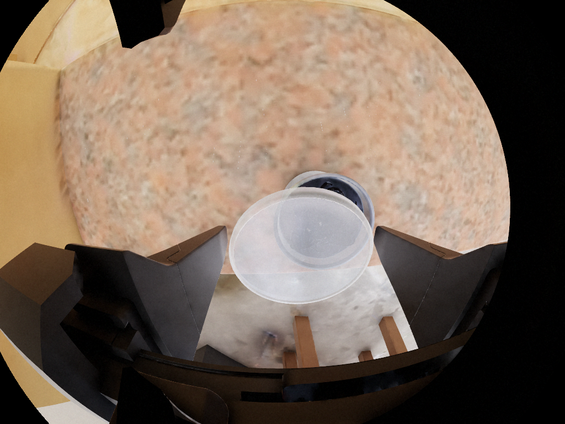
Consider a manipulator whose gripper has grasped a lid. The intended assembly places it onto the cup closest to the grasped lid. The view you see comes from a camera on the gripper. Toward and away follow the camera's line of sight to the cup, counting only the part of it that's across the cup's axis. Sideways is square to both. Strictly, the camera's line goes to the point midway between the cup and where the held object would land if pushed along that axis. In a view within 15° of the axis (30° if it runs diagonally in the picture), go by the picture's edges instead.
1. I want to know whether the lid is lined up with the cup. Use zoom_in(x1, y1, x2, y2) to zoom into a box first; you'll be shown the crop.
zoom_in(170, 140, 430, 400)
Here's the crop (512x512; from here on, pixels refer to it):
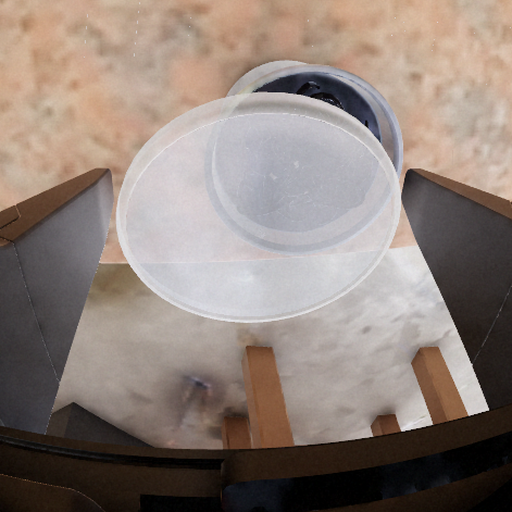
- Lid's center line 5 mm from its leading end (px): [262, 234]
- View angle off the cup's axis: 26°
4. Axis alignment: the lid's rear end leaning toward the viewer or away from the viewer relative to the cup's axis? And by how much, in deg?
Away, 10°
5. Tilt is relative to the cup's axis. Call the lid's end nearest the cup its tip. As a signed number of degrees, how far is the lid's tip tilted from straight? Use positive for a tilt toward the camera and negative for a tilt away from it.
+10°
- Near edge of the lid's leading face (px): [203, 103]
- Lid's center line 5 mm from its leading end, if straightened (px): [262, 231]
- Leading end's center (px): [260, 223]
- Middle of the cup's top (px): [308, 169]
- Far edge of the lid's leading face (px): [298, 302]
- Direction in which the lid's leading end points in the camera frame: [-0.02, -0.50, 0.87]
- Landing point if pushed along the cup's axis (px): [249, 171]
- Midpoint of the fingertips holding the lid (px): [260, 188]
